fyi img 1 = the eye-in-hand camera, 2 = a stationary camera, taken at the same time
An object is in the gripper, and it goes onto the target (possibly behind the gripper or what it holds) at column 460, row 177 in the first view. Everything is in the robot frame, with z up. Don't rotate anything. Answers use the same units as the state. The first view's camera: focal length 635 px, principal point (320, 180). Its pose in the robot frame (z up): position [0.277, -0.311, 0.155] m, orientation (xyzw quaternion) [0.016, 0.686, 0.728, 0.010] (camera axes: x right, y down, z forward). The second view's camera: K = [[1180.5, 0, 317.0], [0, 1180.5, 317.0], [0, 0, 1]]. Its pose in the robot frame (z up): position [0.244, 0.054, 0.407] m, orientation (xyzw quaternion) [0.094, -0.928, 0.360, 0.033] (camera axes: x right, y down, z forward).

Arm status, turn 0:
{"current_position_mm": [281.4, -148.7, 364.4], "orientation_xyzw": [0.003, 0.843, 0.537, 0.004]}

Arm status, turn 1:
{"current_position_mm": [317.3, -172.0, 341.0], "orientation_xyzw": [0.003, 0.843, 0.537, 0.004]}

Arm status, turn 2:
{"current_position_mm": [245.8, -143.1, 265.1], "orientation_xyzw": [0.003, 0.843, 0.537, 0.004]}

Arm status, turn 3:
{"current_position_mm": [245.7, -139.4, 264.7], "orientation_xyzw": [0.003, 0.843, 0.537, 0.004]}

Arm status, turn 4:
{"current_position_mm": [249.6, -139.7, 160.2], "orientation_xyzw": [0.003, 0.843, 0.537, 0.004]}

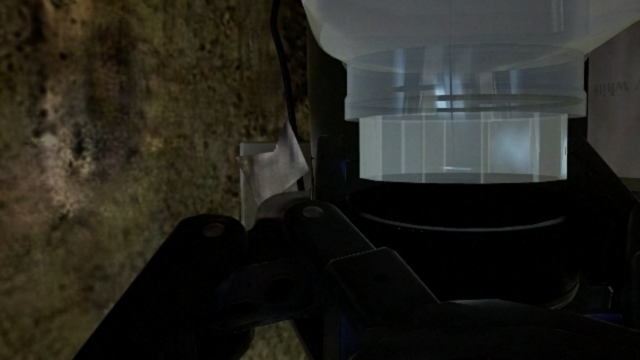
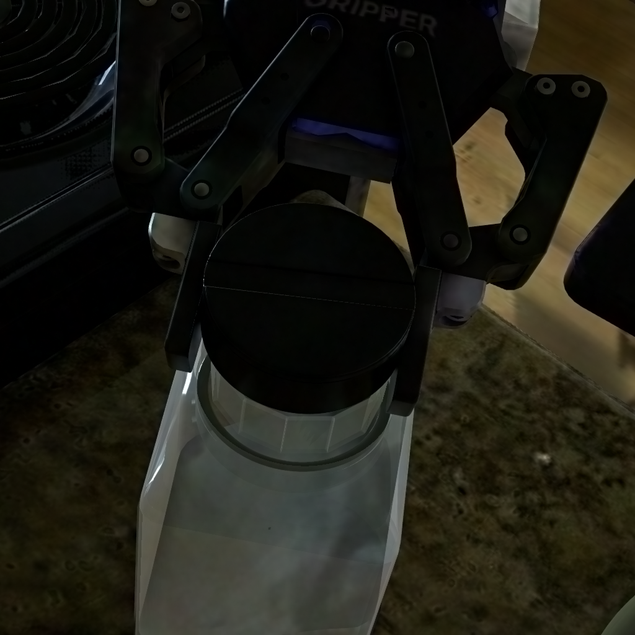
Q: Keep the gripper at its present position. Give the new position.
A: [249.6, -139.7, 160.2]
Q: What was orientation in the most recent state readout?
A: [0.003, 0.843, 0.537, 0.004]
